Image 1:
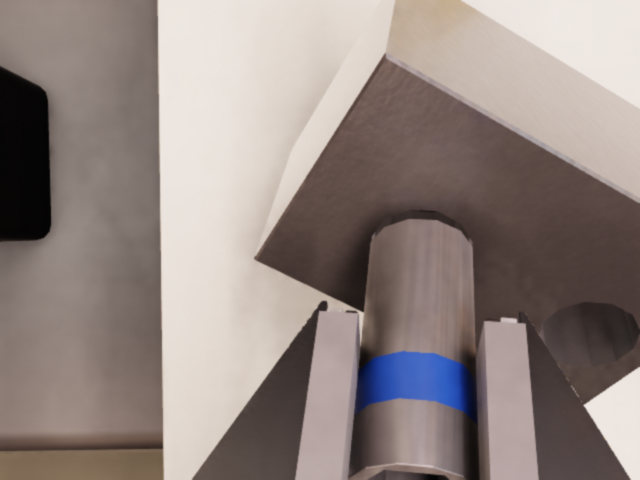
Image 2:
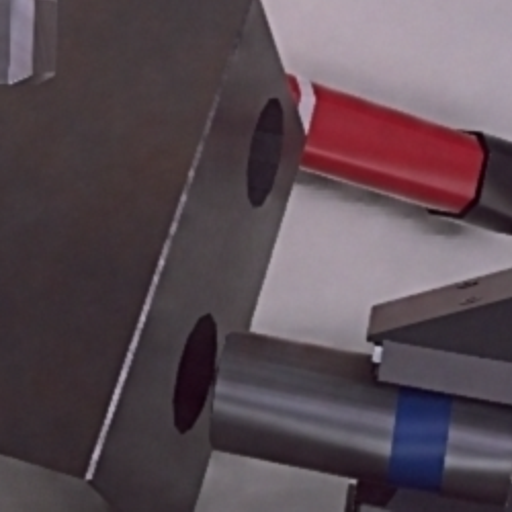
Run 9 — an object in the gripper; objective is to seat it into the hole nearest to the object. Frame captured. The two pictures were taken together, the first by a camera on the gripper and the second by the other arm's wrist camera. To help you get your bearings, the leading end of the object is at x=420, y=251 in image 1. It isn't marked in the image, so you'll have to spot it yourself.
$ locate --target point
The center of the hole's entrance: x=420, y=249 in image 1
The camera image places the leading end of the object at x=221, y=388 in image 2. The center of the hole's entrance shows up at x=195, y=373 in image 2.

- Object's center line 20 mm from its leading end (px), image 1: x=417, y=341
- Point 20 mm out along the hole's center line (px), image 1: x=416, y=321
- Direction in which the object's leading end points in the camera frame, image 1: [0.12, -0.76, 0.64]
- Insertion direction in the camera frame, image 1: [0.15, -0.64, 0.76]
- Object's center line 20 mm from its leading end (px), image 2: x=344, y=412
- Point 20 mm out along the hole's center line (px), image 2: x=310, y=403
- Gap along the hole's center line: 6.1 mm
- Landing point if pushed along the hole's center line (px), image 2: x=186, y=379
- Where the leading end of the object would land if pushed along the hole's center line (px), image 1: x=421, y=231
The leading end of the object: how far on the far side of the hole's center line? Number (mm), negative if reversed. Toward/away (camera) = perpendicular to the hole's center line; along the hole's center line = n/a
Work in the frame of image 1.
-4.7
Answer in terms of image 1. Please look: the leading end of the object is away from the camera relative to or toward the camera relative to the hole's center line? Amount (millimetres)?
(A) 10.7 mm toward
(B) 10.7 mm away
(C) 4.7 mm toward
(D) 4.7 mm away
C
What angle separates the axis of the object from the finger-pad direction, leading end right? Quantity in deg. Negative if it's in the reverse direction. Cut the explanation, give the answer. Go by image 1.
0
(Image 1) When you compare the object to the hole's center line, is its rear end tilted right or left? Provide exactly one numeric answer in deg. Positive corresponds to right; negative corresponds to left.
+1
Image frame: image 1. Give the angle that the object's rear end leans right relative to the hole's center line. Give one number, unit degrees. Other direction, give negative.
+1
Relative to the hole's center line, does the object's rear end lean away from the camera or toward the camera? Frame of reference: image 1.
Away
